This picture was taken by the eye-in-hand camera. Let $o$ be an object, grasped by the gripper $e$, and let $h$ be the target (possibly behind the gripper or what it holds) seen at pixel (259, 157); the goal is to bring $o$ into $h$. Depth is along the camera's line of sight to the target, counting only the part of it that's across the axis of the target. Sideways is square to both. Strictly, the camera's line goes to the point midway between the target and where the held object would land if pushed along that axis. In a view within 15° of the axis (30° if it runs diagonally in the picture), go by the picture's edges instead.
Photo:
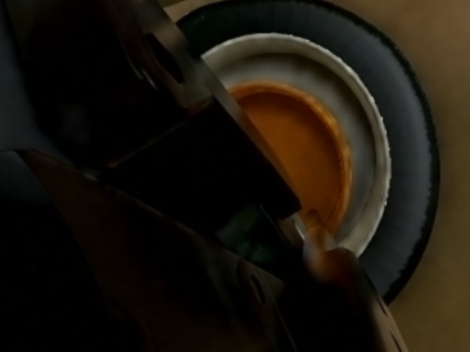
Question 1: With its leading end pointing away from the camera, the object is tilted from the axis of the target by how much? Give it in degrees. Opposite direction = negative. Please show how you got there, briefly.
If it were straight, the object would be seen about 22° from end-on
It's seen about 23° from end-on
Its tail end leans 23 - 22 = 1° farther from the camera, so its leading end points closer to the camera
Answer: -1
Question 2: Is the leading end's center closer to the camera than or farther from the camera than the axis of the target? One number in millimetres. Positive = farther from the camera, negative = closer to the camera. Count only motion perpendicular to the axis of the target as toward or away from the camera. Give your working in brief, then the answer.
Leading end at (270, 167), target at (259, 157)
Gap along the axis ≈ 4.6 mm
Pushed straight in, it lands at (274, 165)
Its miss has a component of 11.0 px closer to the camera
Scale that way ≈ 2.58 px/mm
Offset = 11.0 / 2.58 = 4.3 mm
Answer: -4.3
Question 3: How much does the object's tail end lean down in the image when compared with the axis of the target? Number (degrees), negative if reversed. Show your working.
Leading end at (270, 167)
10 mm back along its center line: (259, 173)
If it were straight, that would be at (259, 172)
The difference has a component of 0.0 px down in the image
At about 3.16 px/mm, that's 0.0 / 3.16 = 0.0 mm
Its tail end leans asin(0.0 / 10) = 0° that way
Answer: 0
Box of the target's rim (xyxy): [155, 38, 382, 287]
